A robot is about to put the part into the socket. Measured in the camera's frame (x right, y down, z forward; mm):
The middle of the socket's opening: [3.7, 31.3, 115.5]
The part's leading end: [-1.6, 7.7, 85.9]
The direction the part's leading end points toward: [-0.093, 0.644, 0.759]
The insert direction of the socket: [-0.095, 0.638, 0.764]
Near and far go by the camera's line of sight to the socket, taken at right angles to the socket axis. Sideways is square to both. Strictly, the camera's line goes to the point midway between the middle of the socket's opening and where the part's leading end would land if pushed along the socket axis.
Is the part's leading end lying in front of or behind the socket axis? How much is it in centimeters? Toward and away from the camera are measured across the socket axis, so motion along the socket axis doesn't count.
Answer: 0.25 cm in front
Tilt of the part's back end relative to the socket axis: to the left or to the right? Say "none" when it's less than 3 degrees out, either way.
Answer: none
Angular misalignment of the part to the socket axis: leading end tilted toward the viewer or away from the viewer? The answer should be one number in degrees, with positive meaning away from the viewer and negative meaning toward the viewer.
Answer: 0
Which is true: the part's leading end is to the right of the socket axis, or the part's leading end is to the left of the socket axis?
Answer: Left
